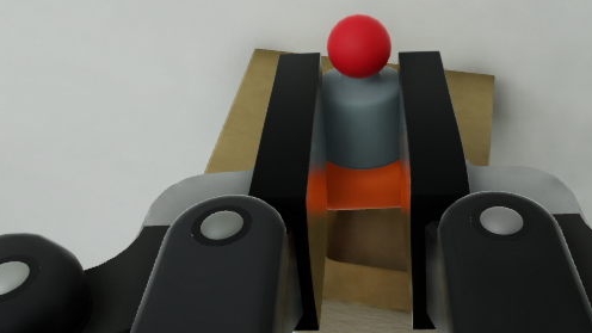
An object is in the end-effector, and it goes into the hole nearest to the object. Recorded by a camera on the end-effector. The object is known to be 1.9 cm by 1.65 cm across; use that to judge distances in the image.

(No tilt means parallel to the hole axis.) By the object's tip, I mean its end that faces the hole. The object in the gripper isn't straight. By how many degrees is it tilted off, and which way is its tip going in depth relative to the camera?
19°, tip toward the camera
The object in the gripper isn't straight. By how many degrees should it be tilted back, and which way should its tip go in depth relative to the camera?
19°, tip away from the camera
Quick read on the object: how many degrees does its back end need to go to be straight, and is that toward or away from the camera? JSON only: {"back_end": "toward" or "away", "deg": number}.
{"back_end": "toward", "deg": 19}
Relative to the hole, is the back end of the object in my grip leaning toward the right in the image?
No
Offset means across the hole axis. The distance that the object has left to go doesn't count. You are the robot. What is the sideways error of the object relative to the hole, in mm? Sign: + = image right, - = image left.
-4 mm
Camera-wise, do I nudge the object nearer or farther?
farther
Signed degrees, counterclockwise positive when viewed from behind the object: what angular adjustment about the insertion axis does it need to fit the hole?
-12
